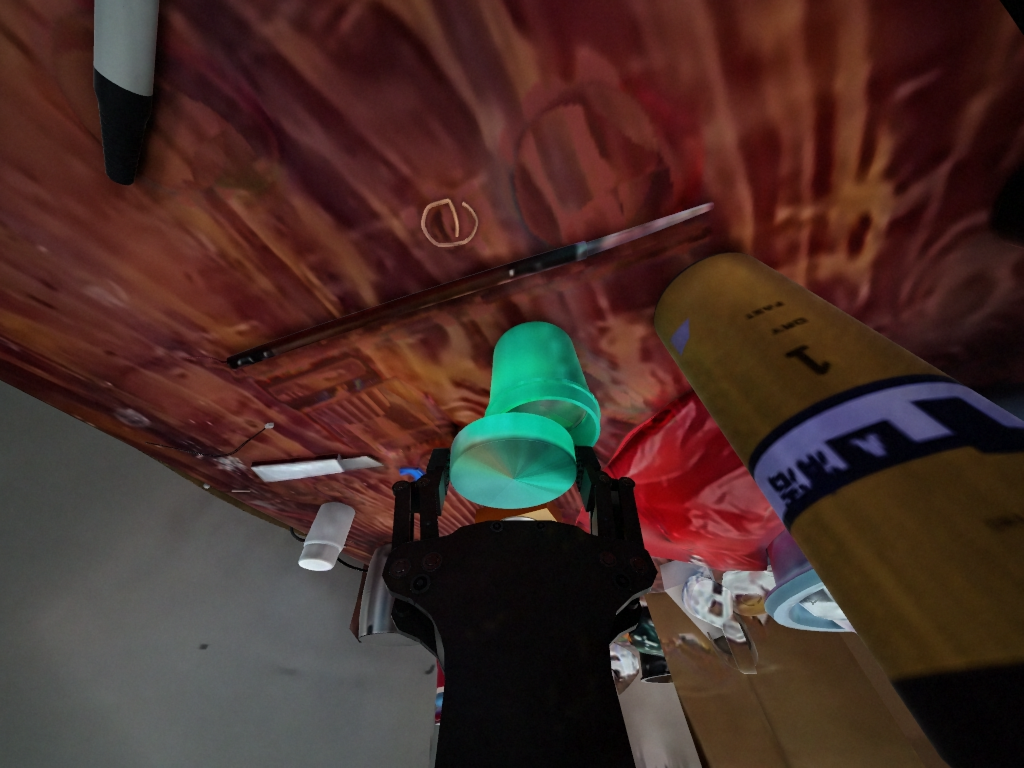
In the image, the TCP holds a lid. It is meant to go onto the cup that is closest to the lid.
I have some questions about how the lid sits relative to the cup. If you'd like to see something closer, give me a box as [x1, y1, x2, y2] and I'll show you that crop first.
[390, 260, 710, 580]
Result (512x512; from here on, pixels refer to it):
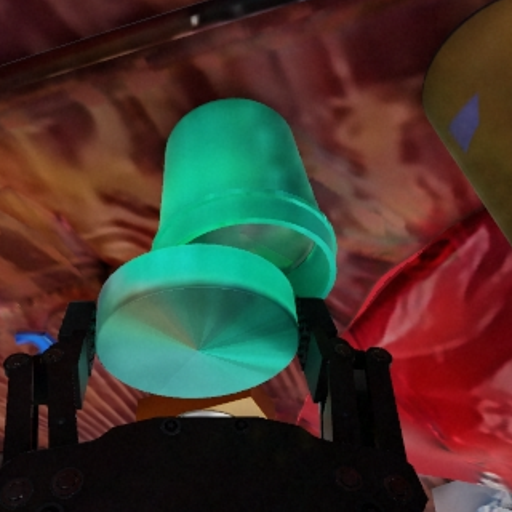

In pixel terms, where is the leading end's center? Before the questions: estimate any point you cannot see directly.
x=196, y=310

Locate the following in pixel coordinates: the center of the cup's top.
x=246, y=282

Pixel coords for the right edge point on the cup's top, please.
x=337, y=275

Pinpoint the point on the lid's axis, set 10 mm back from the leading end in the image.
x=197, y=335

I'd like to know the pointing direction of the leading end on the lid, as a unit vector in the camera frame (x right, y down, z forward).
[-0.03, -0.67, 0.74]

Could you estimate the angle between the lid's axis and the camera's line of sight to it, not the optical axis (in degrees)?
54.8

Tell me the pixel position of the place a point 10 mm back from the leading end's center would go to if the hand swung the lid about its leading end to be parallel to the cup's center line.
x=197, y=335

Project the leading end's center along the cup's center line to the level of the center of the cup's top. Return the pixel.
x=195, y=301

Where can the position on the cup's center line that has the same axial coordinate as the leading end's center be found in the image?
x=247, y=291

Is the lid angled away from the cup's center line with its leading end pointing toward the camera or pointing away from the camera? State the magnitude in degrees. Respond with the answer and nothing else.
0.5° toward

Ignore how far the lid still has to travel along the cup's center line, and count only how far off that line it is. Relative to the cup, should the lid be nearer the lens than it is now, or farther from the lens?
Nearer

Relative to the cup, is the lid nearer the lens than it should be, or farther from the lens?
Farther
